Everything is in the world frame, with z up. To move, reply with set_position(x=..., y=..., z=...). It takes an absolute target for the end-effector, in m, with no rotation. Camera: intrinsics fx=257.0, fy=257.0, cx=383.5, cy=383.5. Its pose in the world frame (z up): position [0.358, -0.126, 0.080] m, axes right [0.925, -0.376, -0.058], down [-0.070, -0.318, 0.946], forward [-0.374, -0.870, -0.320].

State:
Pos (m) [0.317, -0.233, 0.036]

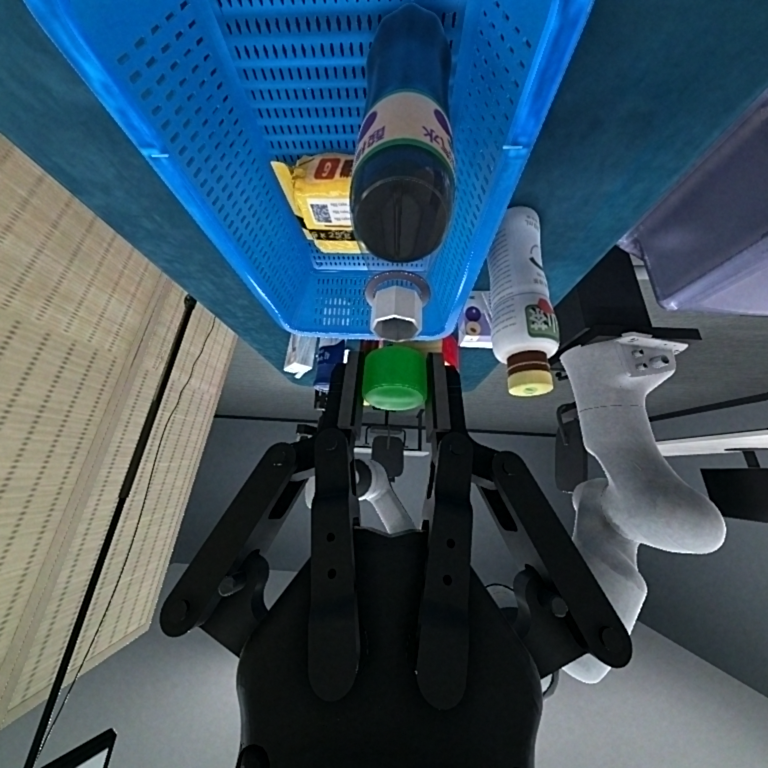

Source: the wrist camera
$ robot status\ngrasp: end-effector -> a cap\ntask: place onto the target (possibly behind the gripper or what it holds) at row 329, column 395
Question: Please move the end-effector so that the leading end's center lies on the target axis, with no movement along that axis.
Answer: set_position(x=0.319, y=-0.226, z=0.036)
